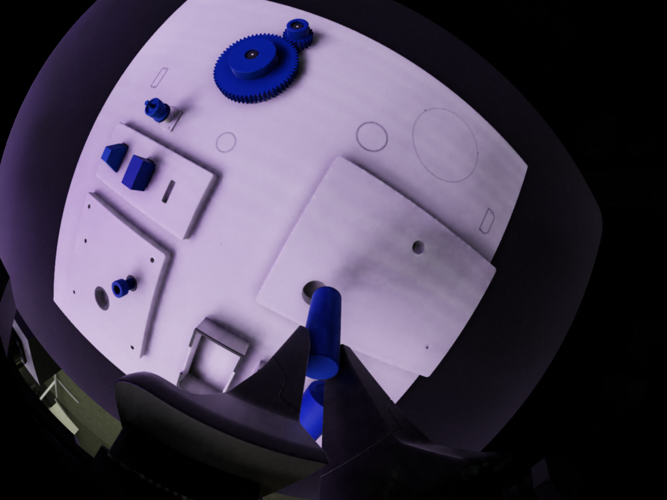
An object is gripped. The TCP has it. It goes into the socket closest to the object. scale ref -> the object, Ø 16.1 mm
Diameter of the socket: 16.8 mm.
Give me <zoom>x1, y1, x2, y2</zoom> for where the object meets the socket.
<zoom>250, 240, 390, 380</zoom>
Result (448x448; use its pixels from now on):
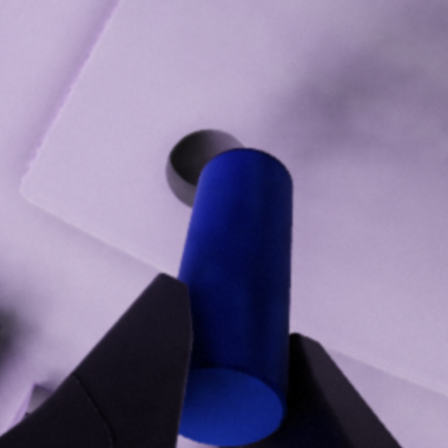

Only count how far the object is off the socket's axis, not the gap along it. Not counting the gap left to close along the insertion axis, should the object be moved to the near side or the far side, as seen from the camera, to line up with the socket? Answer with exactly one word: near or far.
far

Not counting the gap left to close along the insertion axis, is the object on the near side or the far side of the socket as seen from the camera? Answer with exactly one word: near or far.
near

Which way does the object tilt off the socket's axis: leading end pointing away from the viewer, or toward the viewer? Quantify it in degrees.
toward, 13°

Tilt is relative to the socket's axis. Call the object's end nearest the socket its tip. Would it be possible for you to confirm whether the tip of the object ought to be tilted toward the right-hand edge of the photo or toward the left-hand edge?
It ought to be tilted toward the left-hand edge.

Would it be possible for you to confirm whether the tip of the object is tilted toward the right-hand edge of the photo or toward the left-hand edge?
It is tilted toward the right-hand edge.

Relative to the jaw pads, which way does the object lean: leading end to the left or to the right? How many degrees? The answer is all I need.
right, 1°
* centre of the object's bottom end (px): [245, 186]
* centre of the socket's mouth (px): [209, 171]
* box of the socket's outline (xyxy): [166, 130, 252, 210]
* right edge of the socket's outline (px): [252, 164]
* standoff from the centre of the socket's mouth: 18.6 mm
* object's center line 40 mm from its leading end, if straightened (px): [270, 294]
